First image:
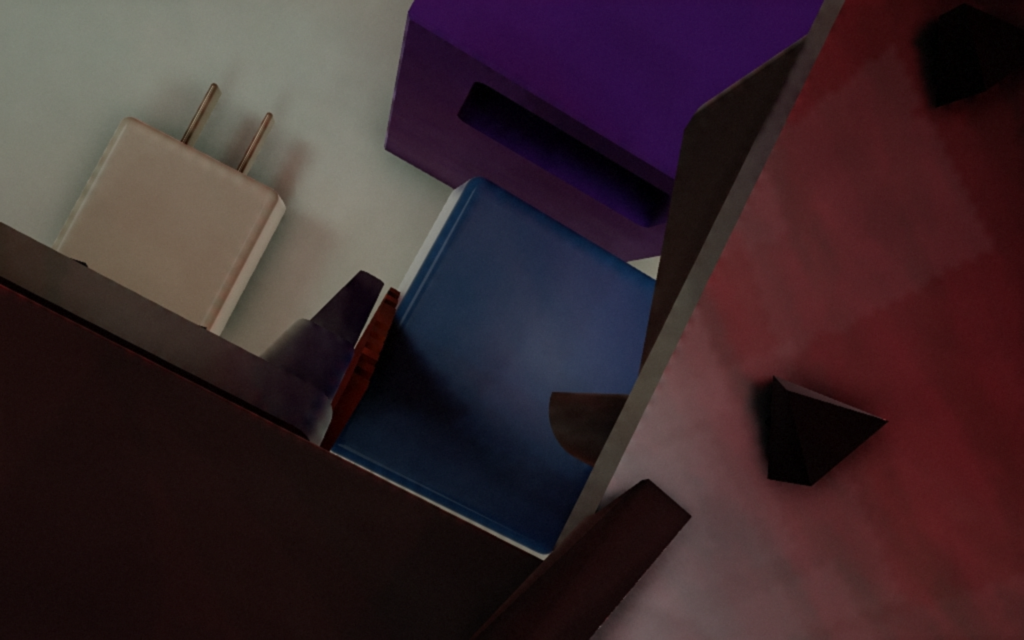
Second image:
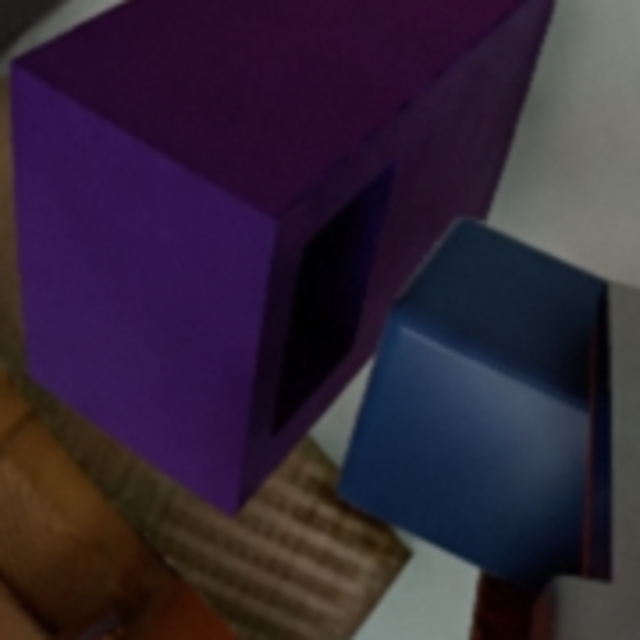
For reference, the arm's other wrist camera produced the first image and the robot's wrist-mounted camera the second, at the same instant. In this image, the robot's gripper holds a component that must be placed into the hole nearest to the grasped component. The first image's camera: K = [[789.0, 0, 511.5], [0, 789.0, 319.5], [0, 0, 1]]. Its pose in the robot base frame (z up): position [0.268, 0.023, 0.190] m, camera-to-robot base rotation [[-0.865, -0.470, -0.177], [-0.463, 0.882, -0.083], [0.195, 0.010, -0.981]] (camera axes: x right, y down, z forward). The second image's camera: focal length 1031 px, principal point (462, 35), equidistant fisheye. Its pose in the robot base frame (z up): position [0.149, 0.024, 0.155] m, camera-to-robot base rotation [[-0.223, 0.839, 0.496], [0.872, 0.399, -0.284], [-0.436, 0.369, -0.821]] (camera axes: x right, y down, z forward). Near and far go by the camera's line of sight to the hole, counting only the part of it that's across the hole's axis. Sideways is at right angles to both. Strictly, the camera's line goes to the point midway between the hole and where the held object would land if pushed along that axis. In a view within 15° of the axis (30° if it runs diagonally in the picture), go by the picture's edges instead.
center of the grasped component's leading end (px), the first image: (572, 233)
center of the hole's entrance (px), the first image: (570, 162)
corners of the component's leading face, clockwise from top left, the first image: (463, 179), (483, 166), (693, 293), (644, 287)
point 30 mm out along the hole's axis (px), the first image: (483, 326)
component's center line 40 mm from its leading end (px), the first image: (445, 463)
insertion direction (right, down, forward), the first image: [0.46, -0.88, 0.08]
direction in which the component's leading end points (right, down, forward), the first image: [0.48, -0.87, 0.03]
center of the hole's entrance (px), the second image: (331, 305)
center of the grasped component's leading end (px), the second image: (385, 355)
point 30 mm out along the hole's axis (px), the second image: (529, 412)
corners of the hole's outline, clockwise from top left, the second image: (302, 246), (399, 154), (352, 349), (269, 442)
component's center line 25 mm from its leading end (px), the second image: (568, 443)
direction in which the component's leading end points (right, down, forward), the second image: [-0.89, -0.39, 0.23]
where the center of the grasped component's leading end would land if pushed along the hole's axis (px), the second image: (307, 311)
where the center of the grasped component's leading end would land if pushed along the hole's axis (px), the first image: (606, 168)
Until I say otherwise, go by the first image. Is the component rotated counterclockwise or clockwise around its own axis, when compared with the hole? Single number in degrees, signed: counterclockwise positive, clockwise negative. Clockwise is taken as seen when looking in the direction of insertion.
-2
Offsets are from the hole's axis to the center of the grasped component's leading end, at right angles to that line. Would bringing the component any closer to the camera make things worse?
Yes
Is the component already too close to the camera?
Yes
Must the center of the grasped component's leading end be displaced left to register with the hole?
yes
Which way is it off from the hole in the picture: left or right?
Right
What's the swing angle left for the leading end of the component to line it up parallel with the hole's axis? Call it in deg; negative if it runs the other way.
1
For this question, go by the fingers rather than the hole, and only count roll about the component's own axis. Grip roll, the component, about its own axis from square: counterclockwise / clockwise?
clockwise
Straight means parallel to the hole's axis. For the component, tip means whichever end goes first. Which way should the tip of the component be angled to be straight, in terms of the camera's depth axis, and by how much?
Away from the camera, 3°
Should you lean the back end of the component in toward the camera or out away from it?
toward
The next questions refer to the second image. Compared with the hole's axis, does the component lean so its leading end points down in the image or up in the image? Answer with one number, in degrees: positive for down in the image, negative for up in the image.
2
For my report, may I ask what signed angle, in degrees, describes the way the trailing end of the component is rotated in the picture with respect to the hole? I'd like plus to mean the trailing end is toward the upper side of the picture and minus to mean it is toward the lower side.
+2°
